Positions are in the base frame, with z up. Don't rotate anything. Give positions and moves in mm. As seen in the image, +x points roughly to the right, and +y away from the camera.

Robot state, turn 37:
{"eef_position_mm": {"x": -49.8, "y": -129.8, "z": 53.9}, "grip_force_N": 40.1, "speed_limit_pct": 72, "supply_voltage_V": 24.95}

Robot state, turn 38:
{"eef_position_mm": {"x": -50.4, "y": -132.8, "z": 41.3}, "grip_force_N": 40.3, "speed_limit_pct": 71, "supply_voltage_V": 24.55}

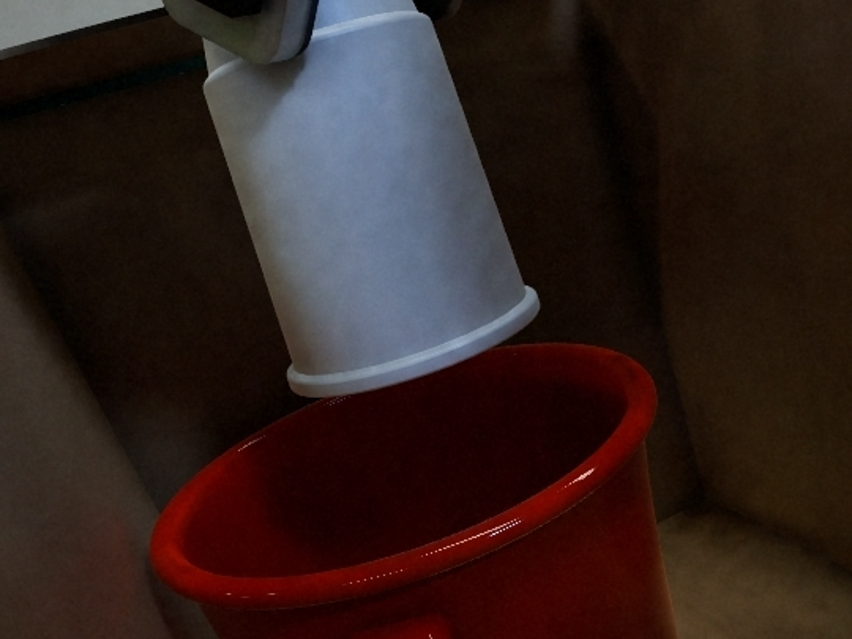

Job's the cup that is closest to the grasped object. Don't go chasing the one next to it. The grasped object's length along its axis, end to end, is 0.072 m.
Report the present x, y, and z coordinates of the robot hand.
{"x": -50.4, "y": -132.8, "z": 41.3}

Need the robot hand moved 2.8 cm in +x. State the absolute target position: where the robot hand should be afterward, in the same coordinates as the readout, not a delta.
{"x": -22.4, "y": -132.8, "z": 41.3}

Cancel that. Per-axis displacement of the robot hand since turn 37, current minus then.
{"x": -0.6, "y": -3.0, "z": -12.6}

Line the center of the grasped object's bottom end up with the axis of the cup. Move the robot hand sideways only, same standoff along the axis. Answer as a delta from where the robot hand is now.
{"x": -7.5, "y": -1.8, "z": 0.0}
